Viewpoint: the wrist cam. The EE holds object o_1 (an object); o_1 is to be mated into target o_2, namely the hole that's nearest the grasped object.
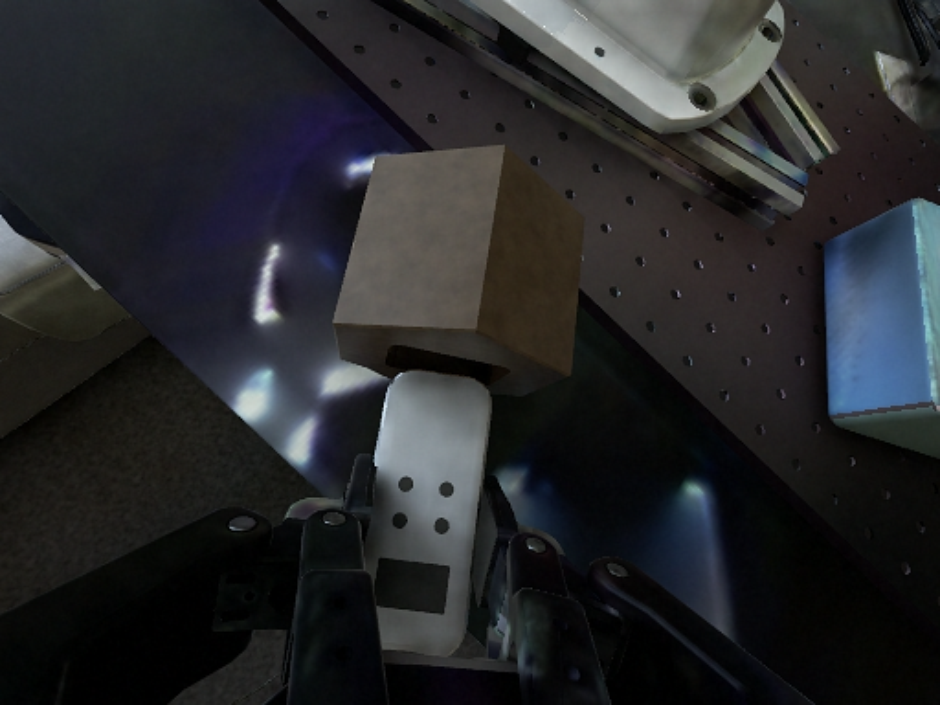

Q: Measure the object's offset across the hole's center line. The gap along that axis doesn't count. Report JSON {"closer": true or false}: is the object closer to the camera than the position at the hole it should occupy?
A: {"closer": false}
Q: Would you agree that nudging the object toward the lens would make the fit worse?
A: No
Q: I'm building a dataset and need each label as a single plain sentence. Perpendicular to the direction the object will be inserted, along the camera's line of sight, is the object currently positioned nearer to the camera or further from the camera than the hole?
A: It is positioned further from the camera.
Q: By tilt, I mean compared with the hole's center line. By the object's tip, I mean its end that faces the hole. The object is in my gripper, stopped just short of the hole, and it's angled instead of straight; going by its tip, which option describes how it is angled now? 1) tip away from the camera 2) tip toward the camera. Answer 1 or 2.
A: 1
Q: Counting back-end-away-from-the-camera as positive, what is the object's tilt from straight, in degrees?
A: -2 degrees
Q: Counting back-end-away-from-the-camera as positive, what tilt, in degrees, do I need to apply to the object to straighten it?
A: 2 degrees
